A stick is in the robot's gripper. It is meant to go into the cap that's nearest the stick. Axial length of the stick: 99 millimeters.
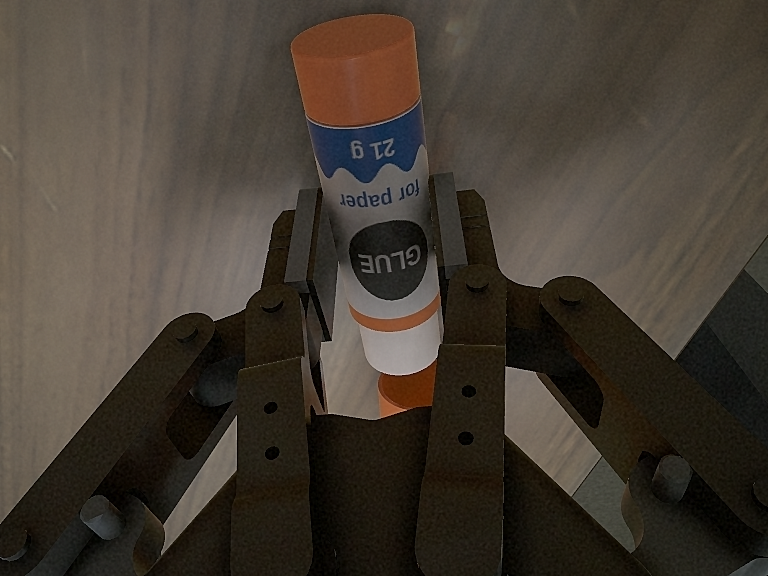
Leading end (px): (402, 346)
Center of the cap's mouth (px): (419, 382)
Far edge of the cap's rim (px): (418, 358)
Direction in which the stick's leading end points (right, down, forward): [0.13, 0.76, 0.63]
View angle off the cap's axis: 50.4 degrees
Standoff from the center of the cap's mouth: 13.3 mm
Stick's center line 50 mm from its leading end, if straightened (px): (397, 203)
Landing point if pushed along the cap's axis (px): (403, 379)
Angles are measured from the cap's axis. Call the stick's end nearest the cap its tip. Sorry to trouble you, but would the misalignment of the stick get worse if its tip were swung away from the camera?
Yes
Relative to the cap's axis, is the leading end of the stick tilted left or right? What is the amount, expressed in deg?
Right, 5.0 degrees
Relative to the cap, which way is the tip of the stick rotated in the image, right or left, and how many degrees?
Right, 5.0 degrees
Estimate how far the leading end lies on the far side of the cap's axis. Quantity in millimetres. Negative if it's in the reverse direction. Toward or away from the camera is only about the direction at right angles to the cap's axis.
1.8
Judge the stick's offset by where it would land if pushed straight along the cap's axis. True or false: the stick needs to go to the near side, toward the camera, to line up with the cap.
True
